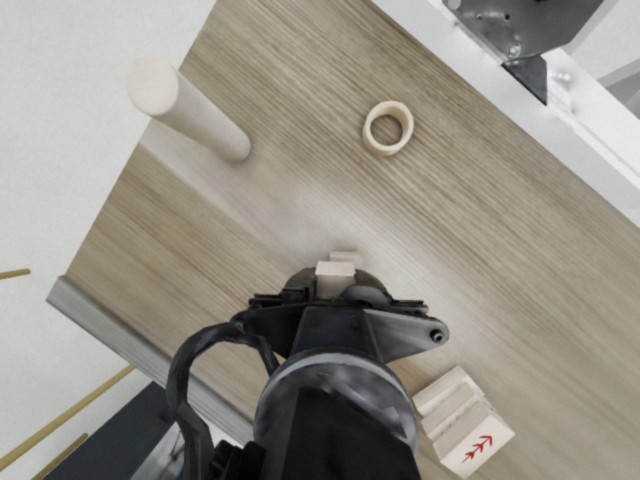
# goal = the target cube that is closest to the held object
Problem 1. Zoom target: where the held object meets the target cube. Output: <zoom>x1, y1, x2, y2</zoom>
<zoom>290, 220, 390, 320</zoom>
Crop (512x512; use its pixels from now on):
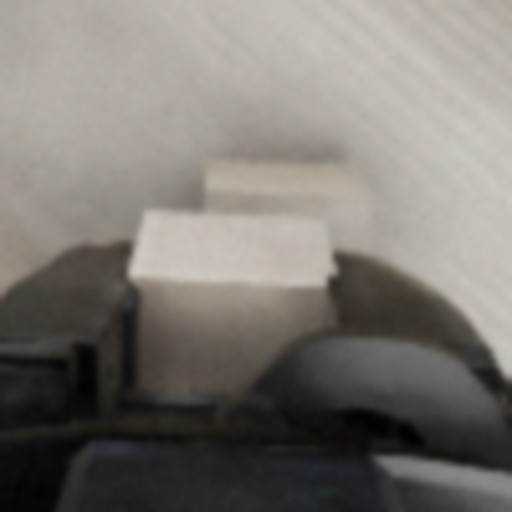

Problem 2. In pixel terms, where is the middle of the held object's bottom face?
(230, 297)

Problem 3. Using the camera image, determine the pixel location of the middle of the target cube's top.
(286, 275)

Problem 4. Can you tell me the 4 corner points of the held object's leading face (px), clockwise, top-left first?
(144, 210), (323, 217), (313, 382), (141, 373)

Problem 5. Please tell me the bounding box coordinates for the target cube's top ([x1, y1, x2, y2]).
[199, 189, 375, 360]

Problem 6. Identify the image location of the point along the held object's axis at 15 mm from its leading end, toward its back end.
(229, 337)

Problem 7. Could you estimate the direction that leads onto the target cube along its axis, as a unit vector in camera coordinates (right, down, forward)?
[0.07, -0.12, 0.99]

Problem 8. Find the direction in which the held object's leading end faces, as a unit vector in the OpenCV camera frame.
[0.08, -0.20, 0.98]

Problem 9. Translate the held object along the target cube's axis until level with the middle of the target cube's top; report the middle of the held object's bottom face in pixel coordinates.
(229, 284)

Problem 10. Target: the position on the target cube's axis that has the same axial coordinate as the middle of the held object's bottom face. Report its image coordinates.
(288, 288)

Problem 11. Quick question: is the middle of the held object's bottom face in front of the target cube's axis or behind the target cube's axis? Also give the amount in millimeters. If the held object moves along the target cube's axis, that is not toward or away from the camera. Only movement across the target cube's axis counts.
1 mm behind

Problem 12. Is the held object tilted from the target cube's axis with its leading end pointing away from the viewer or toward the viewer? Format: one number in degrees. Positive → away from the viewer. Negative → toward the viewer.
-4.7

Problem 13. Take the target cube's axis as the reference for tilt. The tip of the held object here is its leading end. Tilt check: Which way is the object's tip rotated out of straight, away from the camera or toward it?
The tip is rotated 4.7° toward the camera.

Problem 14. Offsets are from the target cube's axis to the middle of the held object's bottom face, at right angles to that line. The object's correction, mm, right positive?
10 mm

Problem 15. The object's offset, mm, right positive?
-10 mm
